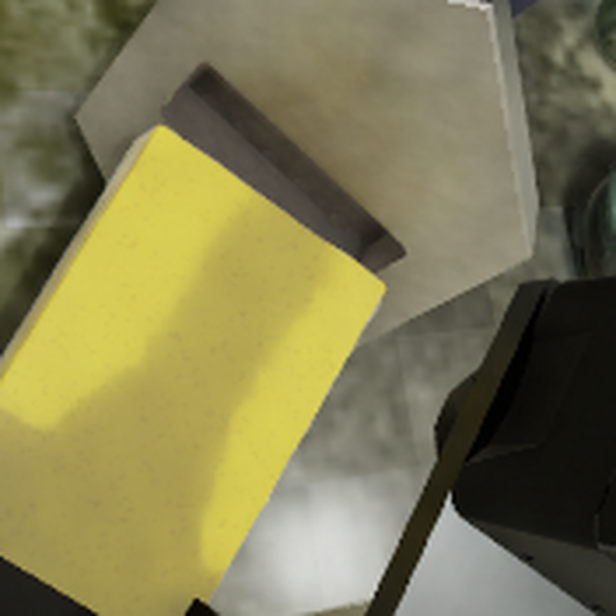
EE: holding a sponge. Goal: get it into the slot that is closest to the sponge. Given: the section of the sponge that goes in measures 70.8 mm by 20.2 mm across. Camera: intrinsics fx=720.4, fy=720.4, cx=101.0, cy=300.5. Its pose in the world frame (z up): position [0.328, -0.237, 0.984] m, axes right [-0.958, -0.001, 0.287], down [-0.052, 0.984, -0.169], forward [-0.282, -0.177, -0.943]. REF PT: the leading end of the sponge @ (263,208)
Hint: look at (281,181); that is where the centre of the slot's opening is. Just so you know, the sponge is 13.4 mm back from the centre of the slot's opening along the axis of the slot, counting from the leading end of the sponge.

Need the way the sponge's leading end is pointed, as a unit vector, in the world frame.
[-0.48, -0.85, 0.21]

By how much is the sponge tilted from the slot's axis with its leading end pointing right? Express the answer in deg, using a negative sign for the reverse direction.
2

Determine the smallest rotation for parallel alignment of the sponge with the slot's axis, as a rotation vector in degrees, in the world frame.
[28, -18, -9]

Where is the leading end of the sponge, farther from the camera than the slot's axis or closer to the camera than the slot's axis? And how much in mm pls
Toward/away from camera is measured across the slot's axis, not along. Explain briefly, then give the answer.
Leading end at (263,208), slot at (281,181)
Gap along the axis ≈ 13.4 mm
Pushed straight in, it lands at (279,180)
Its miss has a component of 0.0 px closer to the camera
Scale that way ≈ 3.27 px/mm
Offset = 0.0 / 3.27 = 0.0 mm
Answer: 0.0 mm

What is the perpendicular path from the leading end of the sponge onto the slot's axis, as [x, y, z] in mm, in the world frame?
[-0.4, 0.3, 0.1]

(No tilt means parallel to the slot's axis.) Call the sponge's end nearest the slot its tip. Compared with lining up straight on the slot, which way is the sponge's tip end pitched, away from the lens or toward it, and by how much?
Toward the lens, 35°

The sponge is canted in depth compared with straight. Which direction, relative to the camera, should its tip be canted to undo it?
Away from the camera

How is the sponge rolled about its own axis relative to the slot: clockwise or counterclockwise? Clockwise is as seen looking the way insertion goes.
clockwise

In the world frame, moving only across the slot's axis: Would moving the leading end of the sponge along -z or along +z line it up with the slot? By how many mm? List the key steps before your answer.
Move right ≈ 0.5 mm, along [-0.82, 0.50, 0.29]
Move farther from the camera ≈ 0.0 mm, along [-0.03, 0.47, -0.88]
z: 0.5 × 0.29 + 0.0 × -0.88 = 0.1 mm
Answer: 0.1 mm +z

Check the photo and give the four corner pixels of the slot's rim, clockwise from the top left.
(203,58), (412,252), (350,289), (156,113)

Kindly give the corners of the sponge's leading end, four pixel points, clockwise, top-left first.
(137,135), (161,117), (394,283), (349,283)

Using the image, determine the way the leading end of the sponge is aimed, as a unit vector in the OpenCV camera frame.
[0.52, -0.85, 0.09]

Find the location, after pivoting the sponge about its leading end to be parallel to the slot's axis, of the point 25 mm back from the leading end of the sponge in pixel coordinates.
(230,268)

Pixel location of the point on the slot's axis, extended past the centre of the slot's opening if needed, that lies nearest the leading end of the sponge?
(265,209)
